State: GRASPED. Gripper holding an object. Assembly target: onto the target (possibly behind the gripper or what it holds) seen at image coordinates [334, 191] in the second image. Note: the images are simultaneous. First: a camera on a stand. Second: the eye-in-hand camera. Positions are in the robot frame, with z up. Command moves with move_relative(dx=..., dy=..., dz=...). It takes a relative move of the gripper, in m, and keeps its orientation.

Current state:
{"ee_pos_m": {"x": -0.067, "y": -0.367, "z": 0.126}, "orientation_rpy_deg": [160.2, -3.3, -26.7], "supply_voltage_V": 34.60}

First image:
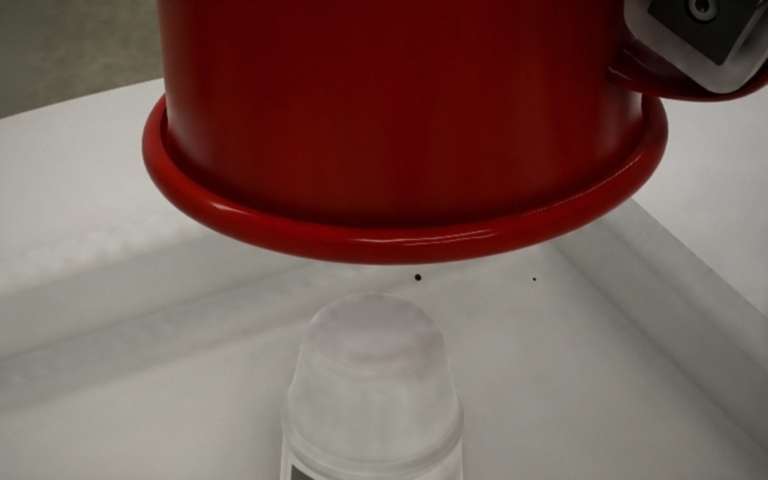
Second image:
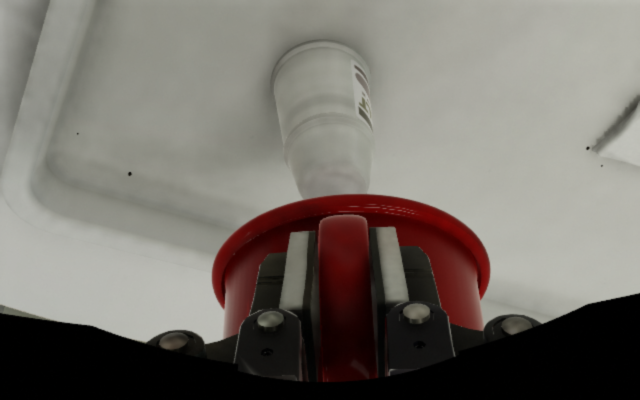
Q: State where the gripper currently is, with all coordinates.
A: {"x": -0.067, "y": -0.367, "z": 0.126}
